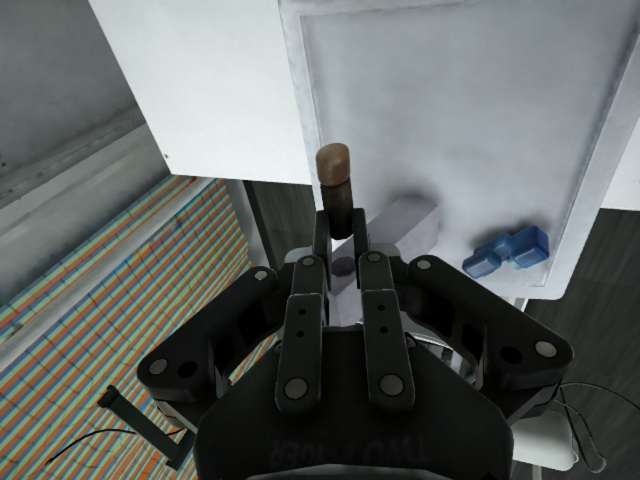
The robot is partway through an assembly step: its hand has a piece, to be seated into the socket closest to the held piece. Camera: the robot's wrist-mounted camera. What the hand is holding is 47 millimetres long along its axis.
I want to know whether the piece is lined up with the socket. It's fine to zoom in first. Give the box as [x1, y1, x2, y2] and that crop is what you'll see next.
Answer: [190, 100, 410, 320]
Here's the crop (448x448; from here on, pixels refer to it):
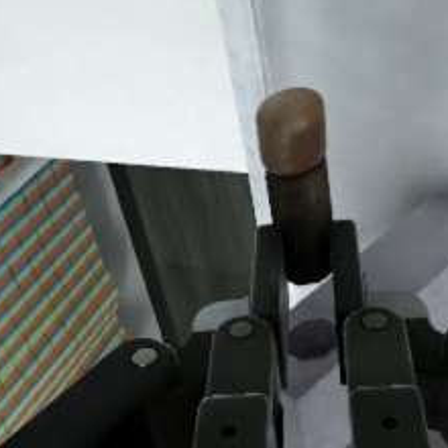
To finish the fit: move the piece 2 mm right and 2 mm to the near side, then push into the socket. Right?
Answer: Not yet. That move goes the wrong way. Move the piece 2 mm left and 2 mm to the near side. Then push it straight in.
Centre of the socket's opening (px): (312, 338)
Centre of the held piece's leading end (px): (309, 270)
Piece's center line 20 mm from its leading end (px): (299, 205)
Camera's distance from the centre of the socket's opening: 20.4 cm
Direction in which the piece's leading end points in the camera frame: [0.15, 0.76, 0.63]
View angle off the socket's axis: 46.4°
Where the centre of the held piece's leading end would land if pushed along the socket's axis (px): (319, 333)
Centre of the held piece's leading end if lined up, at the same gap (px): (301, 276)
